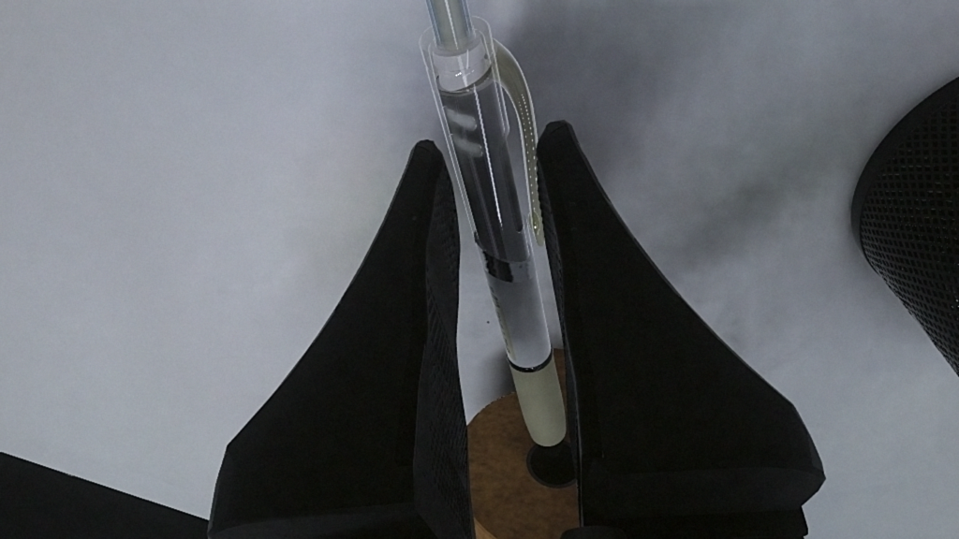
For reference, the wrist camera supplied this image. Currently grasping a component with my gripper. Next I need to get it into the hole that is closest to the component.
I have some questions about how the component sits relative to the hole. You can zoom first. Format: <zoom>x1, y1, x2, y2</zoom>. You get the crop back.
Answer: <zoom>450, 349, 640, 539</zoom>
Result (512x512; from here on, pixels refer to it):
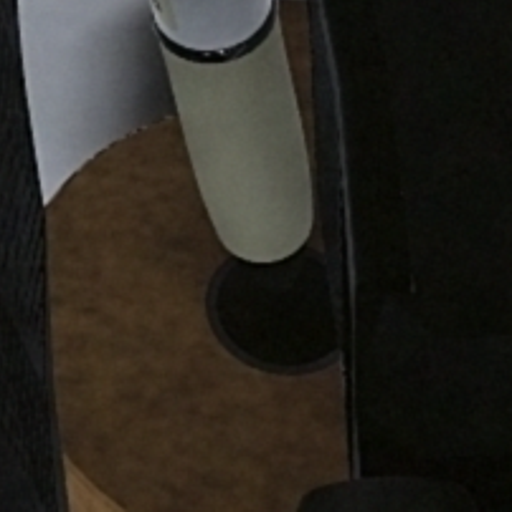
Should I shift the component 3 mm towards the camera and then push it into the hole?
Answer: No. Tilt the component's tail end 9° right and 11° away from the camera, pivoting on its leading end. Then make that move, and guide it straight in.
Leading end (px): (278, 279)
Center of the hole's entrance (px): (284, 306)
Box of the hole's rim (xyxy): [216, 250, 352, 365]
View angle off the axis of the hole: 36°
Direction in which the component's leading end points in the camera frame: [0.19, 0.67, 0.71]
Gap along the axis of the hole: 1 mm
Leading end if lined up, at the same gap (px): (284, 300)
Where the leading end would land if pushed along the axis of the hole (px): (278, 285)
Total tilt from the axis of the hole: 14°
